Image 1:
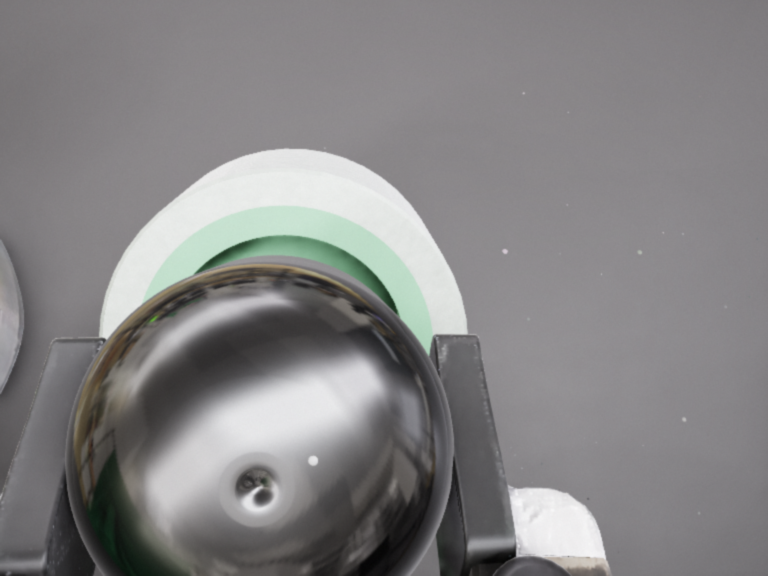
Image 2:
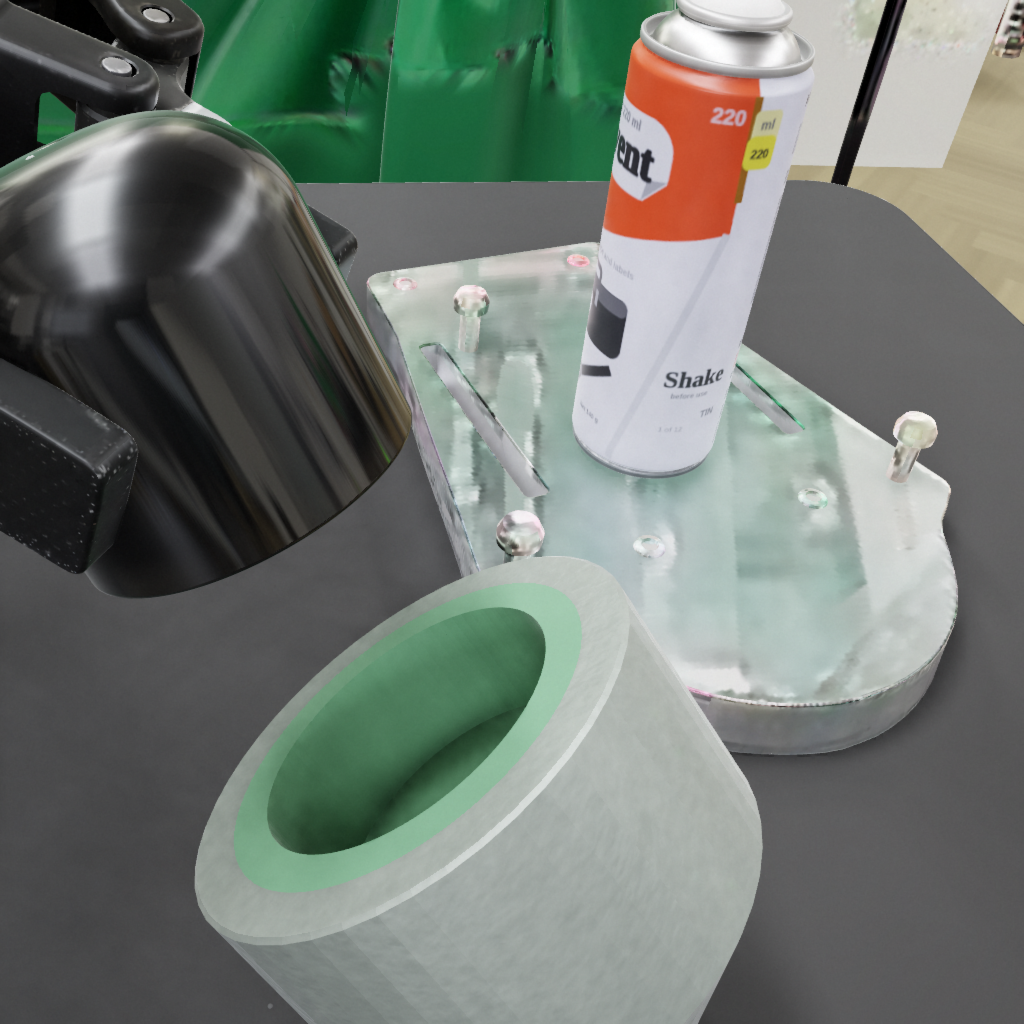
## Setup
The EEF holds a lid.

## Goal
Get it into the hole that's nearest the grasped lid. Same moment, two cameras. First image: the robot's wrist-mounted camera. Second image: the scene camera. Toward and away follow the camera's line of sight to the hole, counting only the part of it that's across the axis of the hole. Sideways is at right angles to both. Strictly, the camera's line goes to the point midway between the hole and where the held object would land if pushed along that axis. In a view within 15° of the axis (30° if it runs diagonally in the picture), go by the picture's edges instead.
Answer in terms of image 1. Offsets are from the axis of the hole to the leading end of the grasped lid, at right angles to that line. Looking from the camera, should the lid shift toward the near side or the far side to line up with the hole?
Far side

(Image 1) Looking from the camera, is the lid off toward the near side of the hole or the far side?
Near side

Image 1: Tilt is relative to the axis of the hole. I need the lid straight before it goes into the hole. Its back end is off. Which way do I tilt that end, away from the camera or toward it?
Away from the camera.

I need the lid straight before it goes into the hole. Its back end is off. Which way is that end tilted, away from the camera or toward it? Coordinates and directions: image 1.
Toward the camera.

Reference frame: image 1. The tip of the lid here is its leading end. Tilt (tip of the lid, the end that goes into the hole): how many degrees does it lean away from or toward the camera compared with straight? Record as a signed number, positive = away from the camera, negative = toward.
12°
